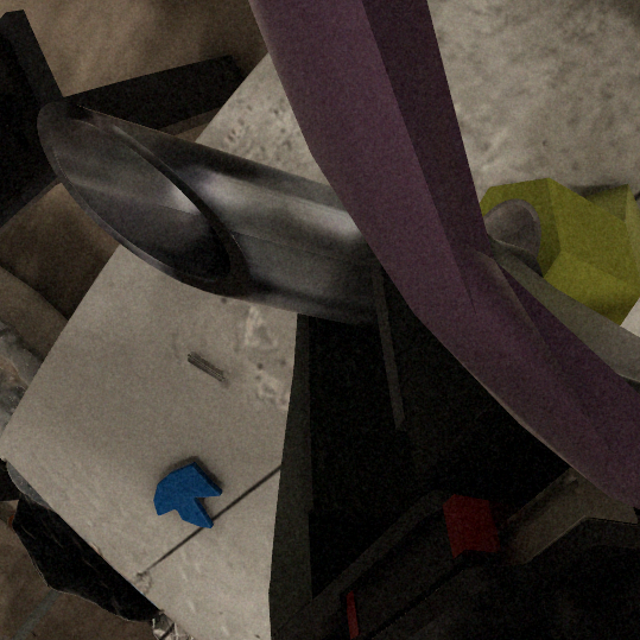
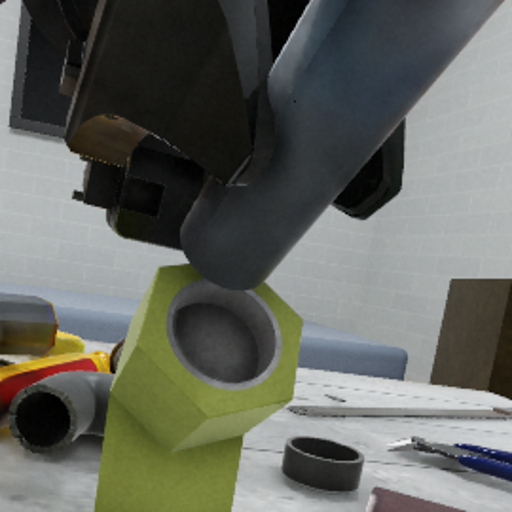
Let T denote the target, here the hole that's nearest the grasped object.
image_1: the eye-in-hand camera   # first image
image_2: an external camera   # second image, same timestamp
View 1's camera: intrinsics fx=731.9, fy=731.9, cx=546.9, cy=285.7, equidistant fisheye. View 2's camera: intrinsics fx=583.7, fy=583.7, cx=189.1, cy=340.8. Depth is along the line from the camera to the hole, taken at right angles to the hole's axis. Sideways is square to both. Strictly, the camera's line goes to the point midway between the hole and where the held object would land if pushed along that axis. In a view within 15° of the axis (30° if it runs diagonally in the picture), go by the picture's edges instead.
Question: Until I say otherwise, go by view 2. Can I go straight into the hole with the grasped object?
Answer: No. Swing the grasped object's rear end 6° toward the viewer, pivoting on its leading end. Shift the grasped object 12.5 mm to the right and 16.7 mm toward the viewer. Then push it straight in.
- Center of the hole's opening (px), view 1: (498, 253)
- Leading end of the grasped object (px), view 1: (506, 300)
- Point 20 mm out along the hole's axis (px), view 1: (439, 226)
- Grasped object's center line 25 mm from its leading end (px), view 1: (420, 277)
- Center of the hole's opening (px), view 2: (225, 331)
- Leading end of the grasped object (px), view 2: (226, 249)
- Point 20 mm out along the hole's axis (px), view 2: (258, 293)
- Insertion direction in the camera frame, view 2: [-0.31, 0.41, 0.86]
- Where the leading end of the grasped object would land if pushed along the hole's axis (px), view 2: (218, 261)
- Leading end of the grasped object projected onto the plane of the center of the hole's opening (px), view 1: (523, 307)
